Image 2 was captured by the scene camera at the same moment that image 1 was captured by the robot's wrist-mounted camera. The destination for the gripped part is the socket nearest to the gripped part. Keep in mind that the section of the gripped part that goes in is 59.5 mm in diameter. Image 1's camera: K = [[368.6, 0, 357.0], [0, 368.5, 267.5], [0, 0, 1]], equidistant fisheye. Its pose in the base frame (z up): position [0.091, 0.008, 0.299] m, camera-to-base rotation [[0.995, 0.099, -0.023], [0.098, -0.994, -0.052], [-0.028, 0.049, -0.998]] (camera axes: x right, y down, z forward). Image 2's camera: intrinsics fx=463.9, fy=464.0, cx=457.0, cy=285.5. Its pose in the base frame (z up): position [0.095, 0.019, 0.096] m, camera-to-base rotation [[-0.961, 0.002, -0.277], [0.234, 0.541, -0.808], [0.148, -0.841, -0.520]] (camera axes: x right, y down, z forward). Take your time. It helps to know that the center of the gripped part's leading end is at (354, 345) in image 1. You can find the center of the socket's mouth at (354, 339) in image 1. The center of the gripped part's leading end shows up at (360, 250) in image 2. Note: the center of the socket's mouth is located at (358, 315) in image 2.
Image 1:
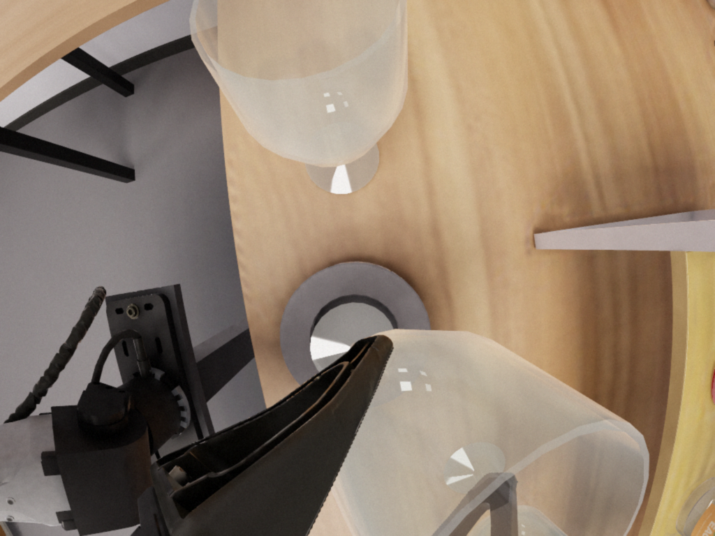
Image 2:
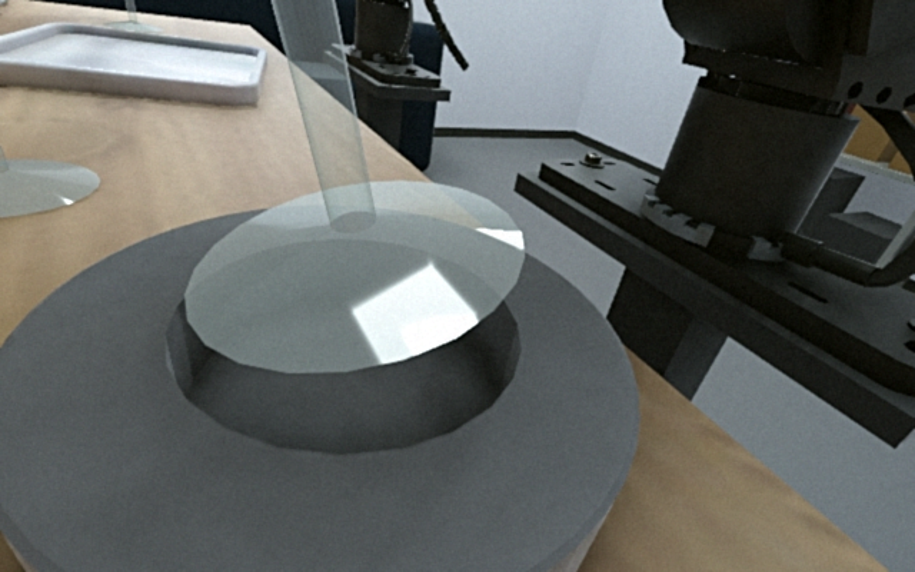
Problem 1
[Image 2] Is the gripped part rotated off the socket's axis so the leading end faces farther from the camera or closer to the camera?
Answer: farther

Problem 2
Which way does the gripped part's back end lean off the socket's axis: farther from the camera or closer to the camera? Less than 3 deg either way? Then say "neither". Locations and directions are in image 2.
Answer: closer

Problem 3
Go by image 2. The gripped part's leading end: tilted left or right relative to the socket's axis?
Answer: right

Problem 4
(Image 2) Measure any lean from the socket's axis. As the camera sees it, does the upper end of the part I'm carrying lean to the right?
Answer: No

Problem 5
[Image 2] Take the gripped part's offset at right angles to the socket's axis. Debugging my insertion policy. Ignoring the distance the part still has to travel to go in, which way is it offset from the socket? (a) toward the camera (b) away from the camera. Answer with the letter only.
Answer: b

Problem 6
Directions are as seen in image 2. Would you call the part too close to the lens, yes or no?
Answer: No

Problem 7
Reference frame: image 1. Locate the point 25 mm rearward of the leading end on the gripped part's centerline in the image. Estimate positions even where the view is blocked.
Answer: (362, 355)

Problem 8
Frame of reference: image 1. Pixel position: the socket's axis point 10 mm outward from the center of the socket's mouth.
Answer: (354, 343)

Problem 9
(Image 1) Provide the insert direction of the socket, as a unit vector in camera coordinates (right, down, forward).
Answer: [0.03, -0.05, 1.00]

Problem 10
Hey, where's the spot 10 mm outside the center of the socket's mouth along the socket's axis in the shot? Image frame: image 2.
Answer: (359, 271)

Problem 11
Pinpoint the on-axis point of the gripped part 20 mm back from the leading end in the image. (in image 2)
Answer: (336, 144)

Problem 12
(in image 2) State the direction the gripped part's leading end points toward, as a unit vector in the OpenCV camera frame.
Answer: [0.06, 0.79, 0.60]

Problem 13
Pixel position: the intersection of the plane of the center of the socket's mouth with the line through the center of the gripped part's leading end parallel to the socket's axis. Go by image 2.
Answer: (357, 312)

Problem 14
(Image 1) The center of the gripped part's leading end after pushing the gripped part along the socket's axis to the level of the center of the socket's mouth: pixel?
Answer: (354, 340)
